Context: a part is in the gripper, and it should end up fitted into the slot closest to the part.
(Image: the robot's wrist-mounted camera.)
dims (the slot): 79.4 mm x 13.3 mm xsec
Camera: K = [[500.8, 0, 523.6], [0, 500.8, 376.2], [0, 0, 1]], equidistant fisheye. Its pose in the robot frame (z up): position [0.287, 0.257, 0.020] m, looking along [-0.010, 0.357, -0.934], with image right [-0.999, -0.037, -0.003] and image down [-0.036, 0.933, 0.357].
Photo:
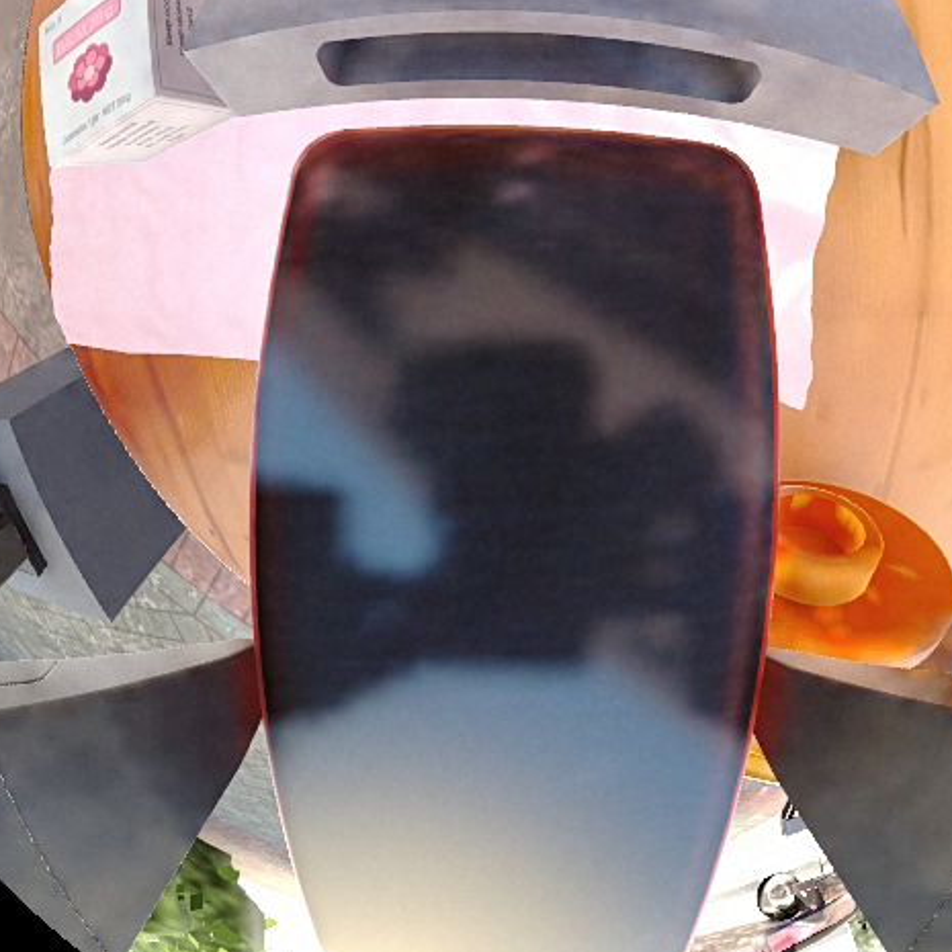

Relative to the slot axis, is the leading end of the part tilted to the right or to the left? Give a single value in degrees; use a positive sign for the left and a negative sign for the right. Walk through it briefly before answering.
Leading end at (528, 136)
50 mm back along its center line: (516, 440)
If it were straight, that would be at (517, 440)
The difference has a component of 0.0 px to the left
At about 6.99 px/mm, that's 0.0 / 6.99 = 0.0 mm
Its back end leans asin(0.0 / 50) = 0° that way
Answer: 0
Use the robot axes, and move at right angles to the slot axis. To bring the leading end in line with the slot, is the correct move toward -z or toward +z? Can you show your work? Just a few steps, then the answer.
Move to the right ≈ 1.7 mm, along [-1.00, -0.01, 0.01]
Move further from the camera ≈ -5.1 mm, along [-0.01, 0.45, -0.89]
z: 1.7 × 0.01 + -5.1 × -0.89 = 4.6 mm
Answer: +z
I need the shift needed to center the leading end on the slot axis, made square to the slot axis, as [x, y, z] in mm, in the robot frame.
[-1.6, -2.3, 4.6]
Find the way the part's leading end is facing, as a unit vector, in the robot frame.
[0.00, -0.87, -0.50]
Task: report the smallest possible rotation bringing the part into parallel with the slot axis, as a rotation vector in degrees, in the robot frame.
[-3, 0, 0]
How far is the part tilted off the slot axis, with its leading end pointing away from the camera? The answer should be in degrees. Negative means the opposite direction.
3
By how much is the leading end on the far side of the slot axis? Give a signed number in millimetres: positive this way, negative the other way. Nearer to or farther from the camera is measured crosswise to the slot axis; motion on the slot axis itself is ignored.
5.1
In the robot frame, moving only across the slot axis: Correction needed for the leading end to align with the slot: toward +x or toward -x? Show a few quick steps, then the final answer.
Move to the right ≈ 1.7 mm, along [-1.00, -0.01, 0.01]
Move further from the camera ≈ -5.1 mm, along [-0.01, 0.45, -0.89]
x: 1.7 × -1.0 + -5.1 × -0.01 = -1.6 mm
Answer: -x
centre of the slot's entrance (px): (540, 58)
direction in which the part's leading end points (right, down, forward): [0.03, -0.99, 0.16]
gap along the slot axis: 13.8 mm
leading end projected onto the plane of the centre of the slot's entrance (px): (530, 76)
